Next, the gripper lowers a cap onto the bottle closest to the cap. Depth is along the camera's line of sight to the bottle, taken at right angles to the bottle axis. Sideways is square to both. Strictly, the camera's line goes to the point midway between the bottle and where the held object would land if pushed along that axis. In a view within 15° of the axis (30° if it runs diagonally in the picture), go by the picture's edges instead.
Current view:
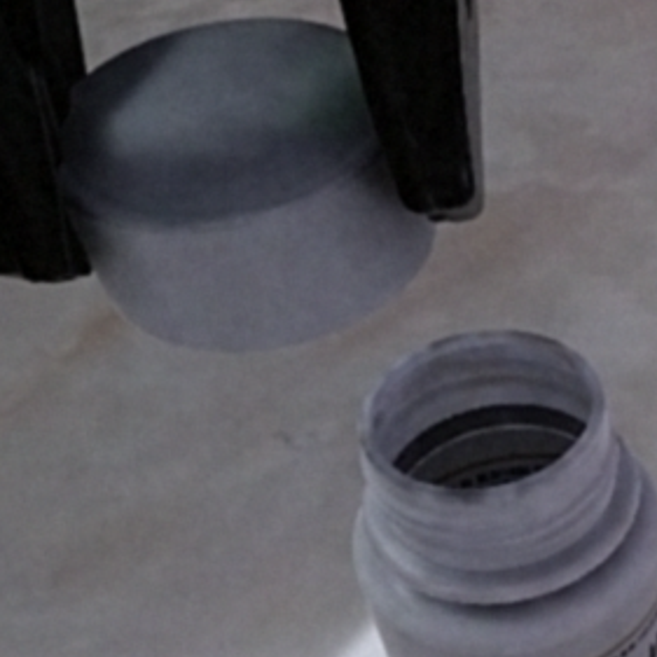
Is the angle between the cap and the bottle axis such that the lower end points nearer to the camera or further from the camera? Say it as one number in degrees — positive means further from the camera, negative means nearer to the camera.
3
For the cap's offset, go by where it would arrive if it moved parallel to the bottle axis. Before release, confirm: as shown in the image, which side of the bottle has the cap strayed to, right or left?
Left
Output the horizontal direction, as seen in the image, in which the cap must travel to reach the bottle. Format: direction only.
right
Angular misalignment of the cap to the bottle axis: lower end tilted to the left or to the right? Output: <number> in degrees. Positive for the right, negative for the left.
1
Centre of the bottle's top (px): [482, 407]
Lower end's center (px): [273, 239]
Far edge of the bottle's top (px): [455, 332]
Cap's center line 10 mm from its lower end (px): [235, 141]
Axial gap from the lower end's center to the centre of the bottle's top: 20.7 mm
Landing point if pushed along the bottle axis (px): [335, 412]
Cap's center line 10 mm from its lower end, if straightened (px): [237, 137]
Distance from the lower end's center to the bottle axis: 14.5 mm
